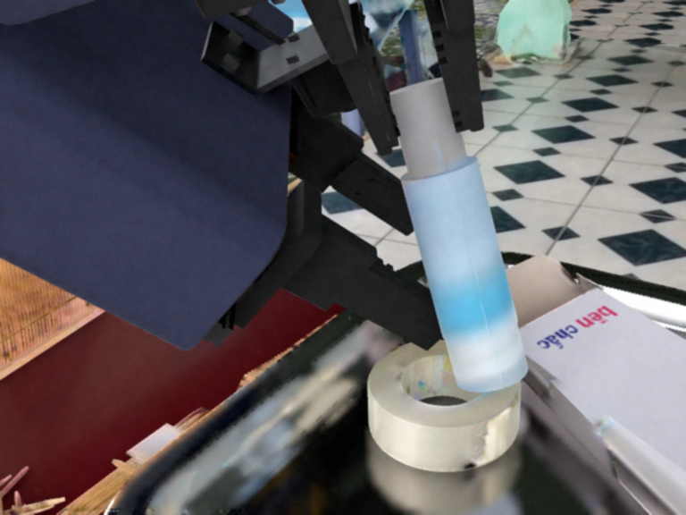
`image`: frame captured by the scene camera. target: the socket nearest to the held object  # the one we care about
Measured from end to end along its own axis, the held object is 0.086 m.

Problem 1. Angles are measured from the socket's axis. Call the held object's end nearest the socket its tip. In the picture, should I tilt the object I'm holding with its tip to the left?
Yes
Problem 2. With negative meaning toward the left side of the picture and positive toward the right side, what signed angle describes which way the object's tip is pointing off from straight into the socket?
+15°
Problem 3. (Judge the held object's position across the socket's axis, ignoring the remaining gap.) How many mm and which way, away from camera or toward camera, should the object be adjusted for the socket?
10.0 mm away from the camera.
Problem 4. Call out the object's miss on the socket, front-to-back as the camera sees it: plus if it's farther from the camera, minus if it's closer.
-10.0 mm
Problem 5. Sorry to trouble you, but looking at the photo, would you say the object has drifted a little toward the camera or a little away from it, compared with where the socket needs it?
toward
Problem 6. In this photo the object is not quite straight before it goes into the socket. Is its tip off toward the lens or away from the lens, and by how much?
Toward the lens, 9°
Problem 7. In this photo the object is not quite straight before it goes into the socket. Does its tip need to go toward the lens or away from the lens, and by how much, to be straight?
Away from the lens, 9°
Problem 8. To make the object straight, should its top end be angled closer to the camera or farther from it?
It should be angled closer to the camera.
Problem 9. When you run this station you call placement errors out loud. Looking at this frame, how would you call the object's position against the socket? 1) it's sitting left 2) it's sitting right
2
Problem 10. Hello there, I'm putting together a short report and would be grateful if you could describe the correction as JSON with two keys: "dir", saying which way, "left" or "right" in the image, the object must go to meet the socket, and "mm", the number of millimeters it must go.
{"dir": "left", "mm": 14.3}
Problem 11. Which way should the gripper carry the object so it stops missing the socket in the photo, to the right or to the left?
It should carry it to the left.
